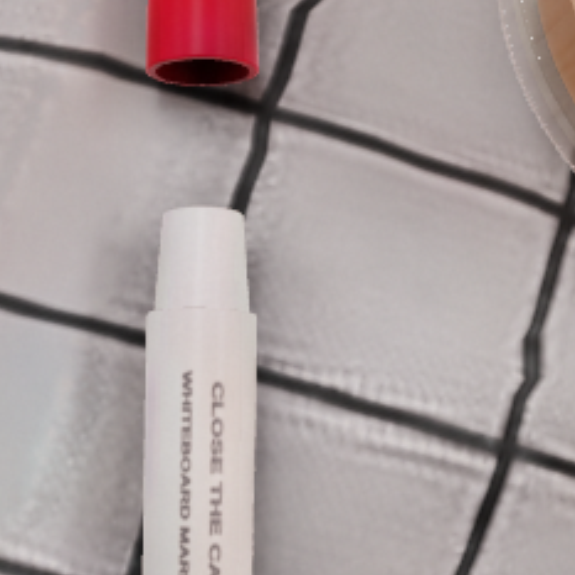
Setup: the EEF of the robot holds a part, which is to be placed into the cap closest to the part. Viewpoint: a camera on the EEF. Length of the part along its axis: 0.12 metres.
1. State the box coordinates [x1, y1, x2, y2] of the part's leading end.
[162, 205, 243, 223]
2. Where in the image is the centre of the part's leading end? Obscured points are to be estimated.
[203, 214]
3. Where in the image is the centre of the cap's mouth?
[202, 72]
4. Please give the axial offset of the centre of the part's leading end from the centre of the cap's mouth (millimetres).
21.2 mm
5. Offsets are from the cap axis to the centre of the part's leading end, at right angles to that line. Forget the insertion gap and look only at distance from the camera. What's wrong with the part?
Too close to the camera.
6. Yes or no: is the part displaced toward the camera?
Yes
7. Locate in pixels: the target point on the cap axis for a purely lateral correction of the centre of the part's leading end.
[203, 217]
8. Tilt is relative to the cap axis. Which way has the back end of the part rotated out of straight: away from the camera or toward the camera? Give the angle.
Toward the camera, 5°
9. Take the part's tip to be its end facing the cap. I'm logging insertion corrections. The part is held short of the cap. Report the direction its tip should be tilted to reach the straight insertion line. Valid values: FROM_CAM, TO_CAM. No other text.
TO_CAM
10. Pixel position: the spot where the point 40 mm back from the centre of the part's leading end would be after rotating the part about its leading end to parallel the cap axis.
[202, 503]
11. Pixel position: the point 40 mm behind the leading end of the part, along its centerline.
[198, 505]
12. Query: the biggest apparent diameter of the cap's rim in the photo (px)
95 px
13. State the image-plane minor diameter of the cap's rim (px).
25 px
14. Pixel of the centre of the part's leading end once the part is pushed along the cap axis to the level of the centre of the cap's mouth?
[202, 67]
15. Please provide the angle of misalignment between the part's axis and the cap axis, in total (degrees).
5°
